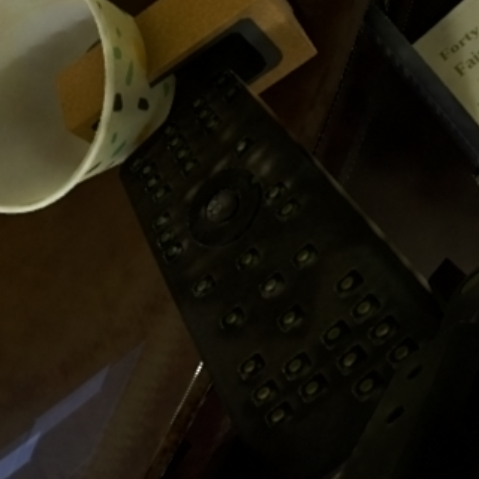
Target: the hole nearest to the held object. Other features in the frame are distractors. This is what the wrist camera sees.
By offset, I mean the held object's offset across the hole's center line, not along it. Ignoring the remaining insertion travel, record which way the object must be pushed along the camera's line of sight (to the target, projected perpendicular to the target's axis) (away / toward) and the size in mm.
Toward, 3 mm
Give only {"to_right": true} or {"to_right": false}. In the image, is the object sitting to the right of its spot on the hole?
{"to_right": false}
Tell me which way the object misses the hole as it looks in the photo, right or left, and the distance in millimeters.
Left, 6 millimeters
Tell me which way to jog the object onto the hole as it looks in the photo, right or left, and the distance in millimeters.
Right, 6 millimeters
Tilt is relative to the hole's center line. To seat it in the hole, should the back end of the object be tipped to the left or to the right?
left
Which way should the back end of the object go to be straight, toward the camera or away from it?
Away from the camera, by 18°.
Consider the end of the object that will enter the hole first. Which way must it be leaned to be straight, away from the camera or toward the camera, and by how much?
Toward the camera, 18°
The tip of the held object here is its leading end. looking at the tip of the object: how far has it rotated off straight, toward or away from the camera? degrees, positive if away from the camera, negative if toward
+18°
